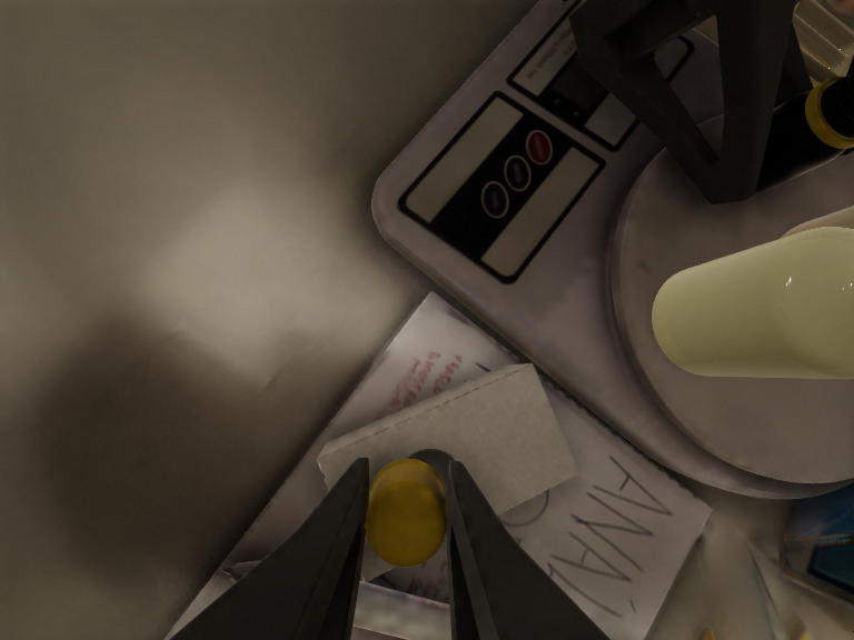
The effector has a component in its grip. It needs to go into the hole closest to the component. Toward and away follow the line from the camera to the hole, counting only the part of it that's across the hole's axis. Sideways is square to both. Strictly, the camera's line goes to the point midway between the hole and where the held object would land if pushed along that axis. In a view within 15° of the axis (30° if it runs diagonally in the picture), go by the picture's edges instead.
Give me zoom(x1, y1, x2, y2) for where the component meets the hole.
zoom(270, 370, 490, 590)
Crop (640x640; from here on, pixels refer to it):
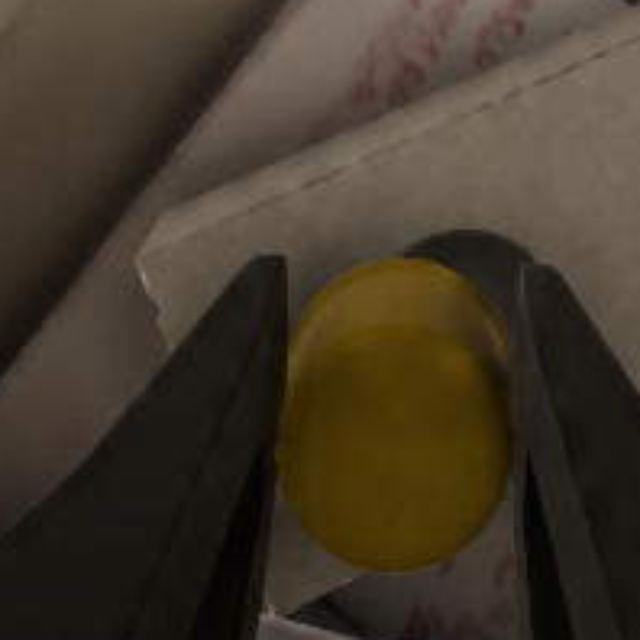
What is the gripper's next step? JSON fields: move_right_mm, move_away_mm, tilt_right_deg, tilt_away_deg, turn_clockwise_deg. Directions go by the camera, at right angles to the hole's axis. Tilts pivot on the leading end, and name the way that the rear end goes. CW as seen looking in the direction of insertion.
{"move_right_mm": 7.2, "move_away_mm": 3.8, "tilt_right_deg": 6, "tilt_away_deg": 2, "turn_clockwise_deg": 0}
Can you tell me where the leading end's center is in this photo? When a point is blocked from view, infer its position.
(400, 375)
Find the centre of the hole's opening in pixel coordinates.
(463, 340)
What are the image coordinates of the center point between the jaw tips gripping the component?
(402, 312)
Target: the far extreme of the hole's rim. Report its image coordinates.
(505, 442)
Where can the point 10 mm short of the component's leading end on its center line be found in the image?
(397, 412)
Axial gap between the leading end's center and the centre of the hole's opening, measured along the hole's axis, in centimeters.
1.36 cm
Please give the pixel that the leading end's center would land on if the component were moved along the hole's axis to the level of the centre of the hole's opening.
(388, 336)
